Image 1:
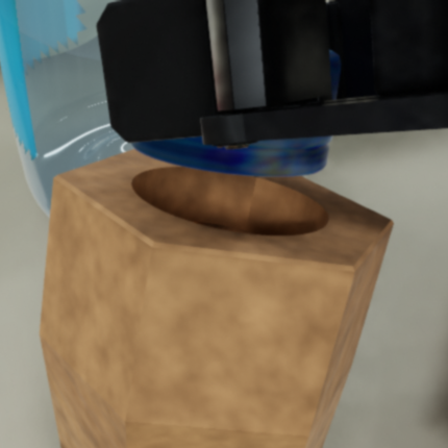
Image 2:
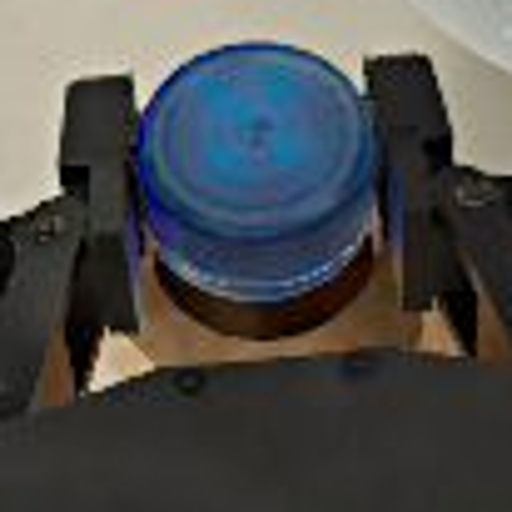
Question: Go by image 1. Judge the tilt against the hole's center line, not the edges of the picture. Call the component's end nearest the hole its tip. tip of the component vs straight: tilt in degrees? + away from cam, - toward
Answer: -3°
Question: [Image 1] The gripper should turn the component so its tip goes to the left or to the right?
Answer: So the tip goes to the left.
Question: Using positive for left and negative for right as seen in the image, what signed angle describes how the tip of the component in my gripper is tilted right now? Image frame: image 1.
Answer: -4°
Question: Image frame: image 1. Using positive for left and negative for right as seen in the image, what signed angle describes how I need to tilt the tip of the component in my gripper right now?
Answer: 4°
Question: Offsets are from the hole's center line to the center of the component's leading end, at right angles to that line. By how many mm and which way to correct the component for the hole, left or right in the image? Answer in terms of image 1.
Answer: 1.8 mm right
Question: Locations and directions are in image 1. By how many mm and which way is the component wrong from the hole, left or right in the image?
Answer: 1.8 mm left
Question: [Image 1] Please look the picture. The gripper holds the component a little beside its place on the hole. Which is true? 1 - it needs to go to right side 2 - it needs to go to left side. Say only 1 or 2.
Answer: 1
